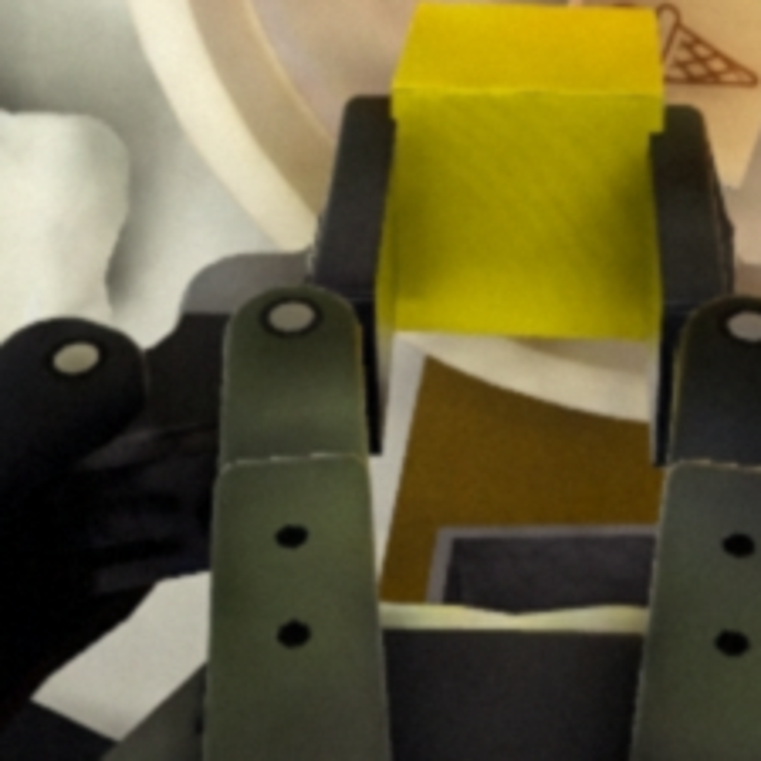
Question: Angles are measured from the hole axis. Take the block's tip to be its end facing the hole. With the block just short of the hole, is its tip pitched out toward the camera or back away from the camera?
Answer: Out toward the camera

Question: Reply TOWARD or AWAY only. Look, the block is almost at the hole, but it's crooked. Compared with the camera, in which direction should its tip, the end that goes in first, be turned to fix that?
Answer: AWAY

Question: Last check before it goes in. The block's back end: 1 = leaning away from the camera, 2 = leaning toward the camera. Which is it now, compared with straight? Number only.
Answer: 1

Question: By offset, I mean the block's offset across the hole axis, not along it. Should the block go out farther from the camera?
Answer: Yes

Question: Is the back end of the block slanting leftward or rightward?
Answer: It slants rightward.

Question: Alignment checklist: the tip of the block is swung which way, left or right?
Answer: left

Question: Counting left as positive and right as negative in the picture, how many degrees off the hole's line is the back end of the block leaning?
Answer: -5°
